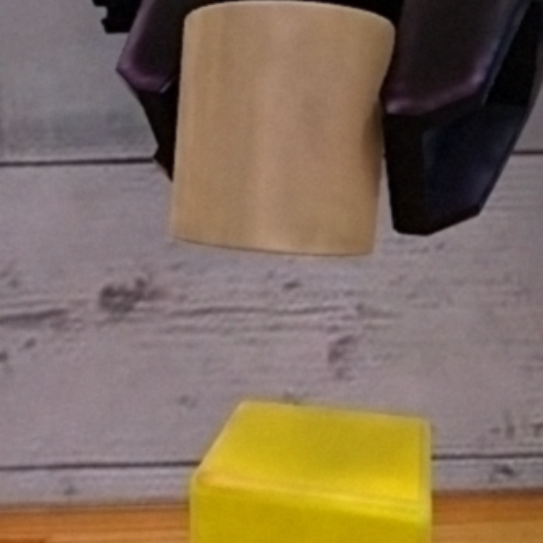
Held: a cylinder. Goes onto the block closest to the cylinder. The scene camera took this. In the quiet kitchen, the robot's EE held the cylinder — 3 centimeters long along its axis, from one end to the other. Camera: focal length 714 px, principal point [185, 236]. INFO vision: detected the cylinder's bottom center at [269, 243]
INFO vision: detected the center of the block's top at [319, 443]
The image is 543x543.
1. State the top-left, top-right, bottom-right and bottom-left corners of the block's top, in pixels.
[240, 396], [430, 415], [432, 511], [186, 476]
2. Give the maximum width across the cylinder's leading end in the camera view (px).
204 px
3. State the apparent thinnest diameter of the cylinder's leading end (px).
18 px
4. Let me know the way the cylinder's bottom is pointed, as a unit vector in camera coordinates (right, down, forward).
[-0.07, 0.99, 0.09]
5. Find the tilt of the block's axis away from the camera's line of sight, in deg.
65°
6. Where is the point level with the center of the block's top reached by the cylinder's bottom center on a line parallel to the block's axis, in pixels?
[270, 434]
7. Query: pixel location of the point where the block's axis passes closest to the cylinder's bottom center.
[320, 246]
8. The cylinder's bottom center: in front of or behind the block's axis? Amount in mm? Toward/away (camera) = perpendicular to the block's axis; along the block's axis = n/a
Behind, 2.1 mm
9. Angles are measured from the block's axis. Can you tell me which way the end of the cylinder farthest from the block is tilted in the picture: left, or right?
Right
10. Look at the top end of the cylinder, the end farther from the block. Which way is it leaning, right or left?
Right
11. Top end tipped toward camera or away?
away
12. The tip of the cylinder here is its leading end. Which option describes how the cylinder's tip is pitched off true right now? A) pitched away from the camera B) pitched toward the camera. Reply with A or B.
B
